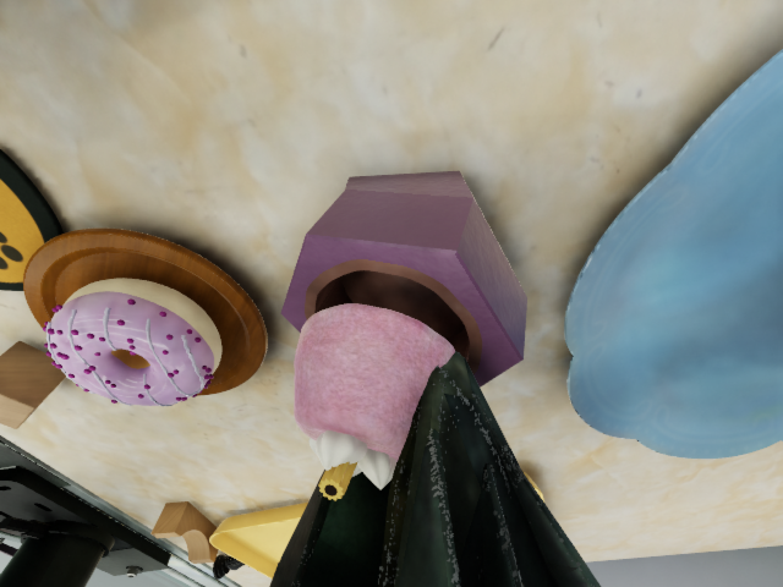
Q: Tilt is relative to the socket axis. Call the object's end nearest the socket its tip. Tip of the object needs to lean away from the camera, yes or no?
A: Yes
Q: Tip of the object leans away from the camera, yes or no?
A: No
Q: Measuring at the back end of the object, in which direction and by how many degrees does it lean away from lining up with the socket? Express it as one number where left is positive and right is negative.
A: -7°
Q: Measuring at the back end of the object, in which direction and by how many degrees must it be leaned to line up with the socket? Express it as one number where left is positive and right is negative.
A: +7°
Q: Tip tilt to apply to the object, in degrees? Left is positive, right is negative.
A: -7°
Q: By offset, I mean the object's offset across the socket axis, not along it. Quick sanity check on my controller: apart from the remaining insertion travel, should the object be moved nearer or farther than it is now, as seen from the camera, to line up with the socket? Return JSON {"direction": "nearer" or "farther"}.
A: {"direction": "farther"}
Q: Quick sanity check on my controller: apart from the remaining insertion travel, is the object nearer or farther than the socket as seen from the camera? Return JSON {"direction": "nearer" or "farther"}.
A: {"direction": "nearer"}
